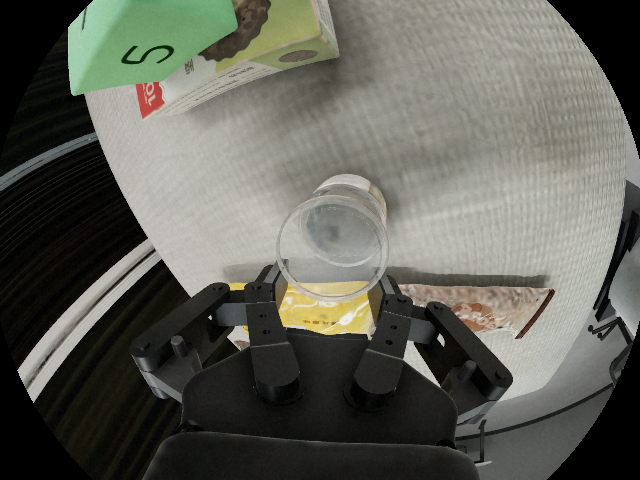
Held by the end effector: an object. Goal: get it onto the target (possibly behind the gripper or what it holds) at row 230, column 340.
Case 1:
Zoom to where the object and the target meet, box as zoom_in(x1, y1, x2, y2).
zoom_in(210, 130, 410, 330)
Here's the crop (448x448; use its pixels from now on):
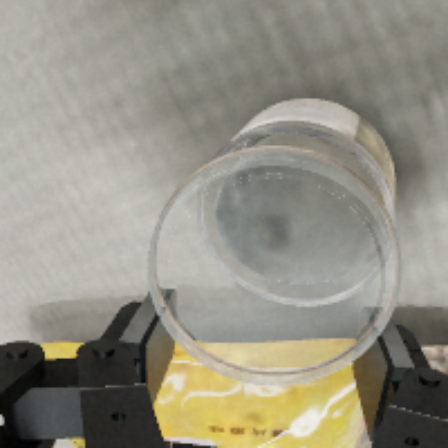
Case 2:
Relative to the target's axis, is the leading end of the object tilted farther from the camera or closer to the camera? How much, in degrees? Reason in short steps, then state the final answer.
Leading end at [274, 270]
10 mm back along its center line: [273, 287]
If it were straight, that would be at [264, 294]
The difference has a component of 8.2 px closer to the camera
At about 3.29 px/mm, that's 8.2 / 3.29 = 2.5 mm
Its rear end leans asin(2.5 / 10) = 14° that way, so its leading end points farther from the camera
So: farther, 14 deg
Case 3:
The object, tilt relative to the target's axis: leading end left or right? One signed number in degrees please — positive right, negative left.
-8
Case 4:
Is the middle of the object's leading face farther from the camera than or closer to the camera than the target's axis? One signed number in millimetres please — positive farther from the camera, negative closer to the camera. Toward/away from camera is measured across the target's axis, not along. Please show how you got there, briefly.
Leading end at [274, 270], target at [292, 225]
Gap along the axis ≈ 21.8 mm
Pushed straight on, it lands at [292, 227]
Its miss has a component of 2.4 px farther from the camera
Scale that way ≈ 2.97 px/mm
Offset = 2.4 / 2.97 = 0.8 mm
So: 0.8
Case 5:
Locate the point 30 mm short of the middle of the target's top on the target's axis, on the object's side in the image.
[267, 286]
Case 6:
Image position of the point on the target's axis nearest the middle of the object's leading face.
[274, 267]
